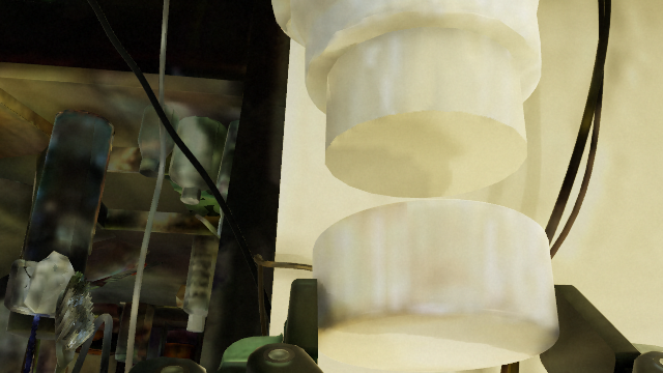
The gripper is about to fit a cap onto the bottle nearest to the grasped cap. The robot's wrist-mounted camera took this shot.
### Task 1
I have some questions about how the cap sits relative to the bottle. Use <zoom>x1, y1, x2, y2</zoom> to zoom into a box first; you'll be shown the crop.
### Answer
<zoom>180, 0, 530, 350</zoom>
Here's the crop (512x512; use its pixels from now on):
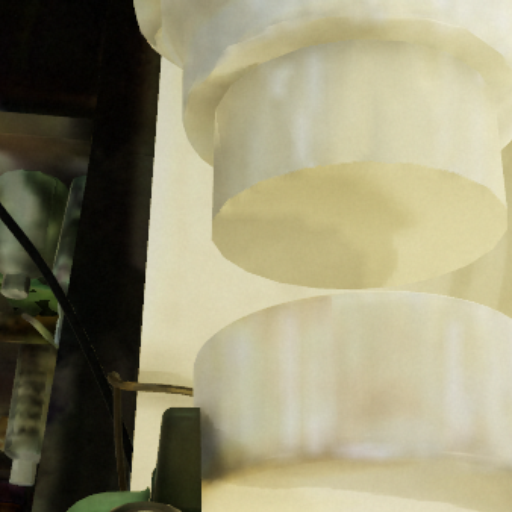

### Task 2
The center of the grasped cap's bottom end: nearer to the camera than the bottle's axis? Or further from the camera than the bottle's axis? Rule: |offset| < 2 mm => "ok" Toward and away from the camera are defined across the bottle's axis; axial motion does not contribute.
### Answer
Further

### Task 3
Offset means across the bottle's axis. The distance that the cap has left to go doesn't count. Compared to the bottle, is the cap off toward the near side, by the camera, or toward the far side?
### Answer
Toward the far side, 4.7 mm.

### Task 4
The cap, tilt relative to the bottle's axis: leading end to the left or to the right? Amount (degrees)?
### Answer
Left, 1 degree

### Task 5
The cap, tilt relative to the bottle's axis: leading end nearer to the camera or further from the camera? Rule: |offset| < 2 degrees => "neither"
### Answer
Further

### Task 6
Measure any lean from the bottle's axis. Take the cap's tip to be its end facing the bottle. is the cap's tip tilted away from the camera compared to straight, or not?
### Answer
yes
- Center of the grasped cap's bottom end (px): (361, 363)
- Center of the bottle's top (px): (356, 235)
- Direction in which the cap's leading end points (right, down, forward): [0.01, -0.88, 0.47]
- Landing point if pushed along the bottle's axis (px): (356, 245)
